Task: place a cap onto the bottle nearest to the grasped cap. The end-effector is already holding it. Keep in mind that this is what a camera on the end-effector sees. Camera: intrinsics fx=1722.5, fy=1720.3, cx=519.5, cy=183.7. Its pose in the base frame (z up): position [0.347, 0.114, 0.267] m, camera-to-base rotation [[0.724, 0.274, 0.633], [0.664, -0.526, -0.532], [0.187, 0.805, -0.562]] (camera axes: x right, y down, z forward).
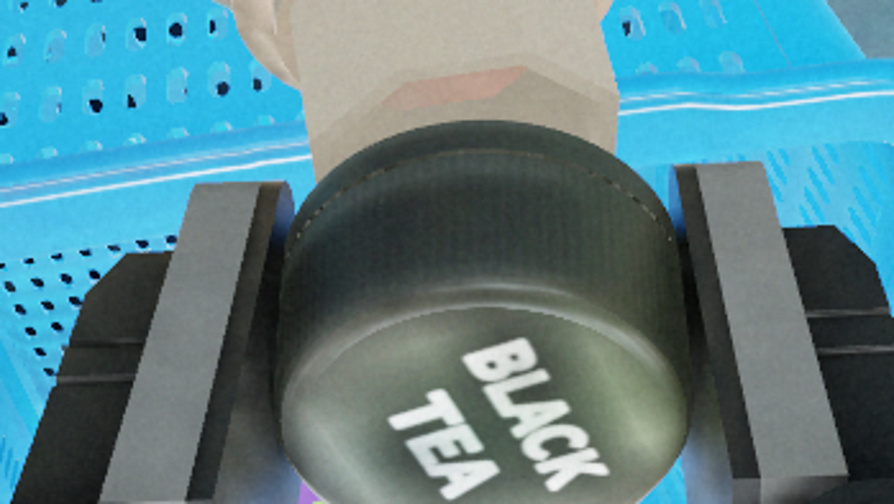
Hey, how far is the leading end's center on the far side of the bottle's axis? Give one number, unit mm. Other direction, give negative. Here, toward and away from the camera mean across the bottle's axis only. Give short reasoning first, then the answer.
Leading end at (482,268), bottle at (468,157)
Gap along the axis ≈ 6.0 mm
Pushed straight on, it lands at (468,204)
Its miss has a component of 46.3 px away from the camera
Scale that way ≈ 7.43 px/mm
Offset = 46.3 / 7.43 = 6.2 mm
=> 6.2
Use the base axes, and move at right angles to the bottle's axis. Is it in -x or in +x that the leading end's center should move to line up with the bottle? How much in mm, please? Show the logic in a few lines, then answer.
Move right ≈ 0.7 mm, along [0.67, 0.74, 0.00]
Move away from the camera ≈ -6.2 mm, along [0.74, -0.67, 0.00]
x: 0.7 × 0.67 + -6.2 × 0.74 = -4.1 mm
=> -x, 4.1 mm
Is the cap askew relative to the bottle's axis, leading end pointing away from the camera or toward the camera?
away
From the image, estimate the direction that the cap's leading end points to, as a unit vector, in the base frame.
[0.27, -0.07, -0.96]
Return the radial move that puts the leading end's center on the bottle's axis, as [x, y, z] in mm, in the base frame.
[-4.2, 4.7, 0.0]
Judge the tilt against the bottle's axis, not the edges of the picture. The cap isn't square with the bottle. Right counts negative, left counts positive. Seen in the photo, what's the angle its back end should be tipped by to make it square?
-8°
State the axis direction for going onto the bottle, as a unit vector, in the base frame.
[0.00, 0.00, -1.00]
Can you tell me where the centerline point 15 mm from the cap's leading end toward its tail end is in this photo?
(484,419)
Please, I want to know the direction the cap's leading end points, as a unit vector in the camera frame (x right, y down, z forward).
[-0.03, -0.67, 0.75]
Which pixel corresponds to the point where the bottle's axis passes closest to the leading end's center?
(482,222)
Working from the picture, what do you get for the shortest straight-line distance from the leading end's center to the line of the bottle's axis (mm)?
6.3 mm
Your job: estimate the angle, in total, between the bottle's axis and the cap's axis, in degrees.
16°
